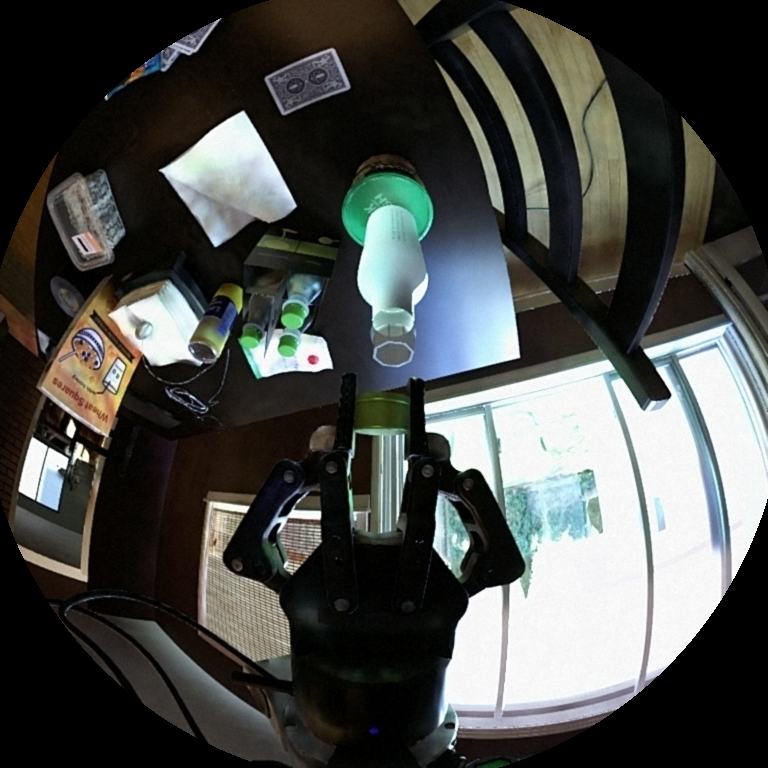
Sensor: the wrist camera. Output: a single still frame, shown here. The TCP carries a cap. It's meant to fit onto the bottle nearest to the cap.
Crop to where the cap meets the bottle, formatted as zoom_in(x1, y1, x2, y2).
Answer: zoom_in(280, 300, 450, 470)
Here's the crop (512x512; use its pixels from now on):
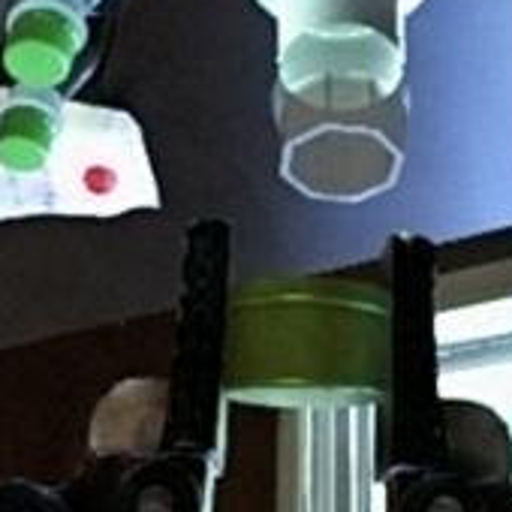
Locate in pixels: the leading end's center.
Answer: [308, 298]
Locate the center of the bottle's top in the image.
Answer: [341, 165]
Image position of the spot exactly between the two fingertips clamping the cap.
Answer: [310, 249]
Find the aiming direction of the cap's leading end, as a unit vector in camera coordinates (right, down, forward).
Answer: [0.03, -0.96, 0.28]
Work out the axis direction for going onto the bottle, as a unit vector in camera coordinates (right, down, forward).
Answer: [0.02, -0.84, 0.54]
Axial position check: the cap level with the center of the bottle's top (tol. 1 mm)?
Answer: No
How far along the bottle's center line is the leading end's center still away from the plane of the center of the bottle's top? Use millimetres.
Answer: 27 mm
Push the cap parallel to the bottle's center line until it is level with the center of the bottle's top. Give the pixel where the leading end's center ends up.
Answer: [311, 165]
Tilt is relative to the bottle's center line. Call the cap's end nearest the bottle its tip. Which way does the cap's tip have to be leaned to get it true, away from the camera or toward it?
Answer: Away
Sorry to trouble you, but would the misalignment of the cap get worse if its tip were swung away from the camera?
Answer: No
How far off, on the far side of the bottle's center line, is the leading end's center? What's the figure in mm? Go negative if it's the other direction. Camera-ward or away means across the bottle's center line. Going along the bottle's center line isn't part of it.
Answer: 0
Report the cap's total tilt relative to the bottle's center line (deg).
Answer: 16 deg
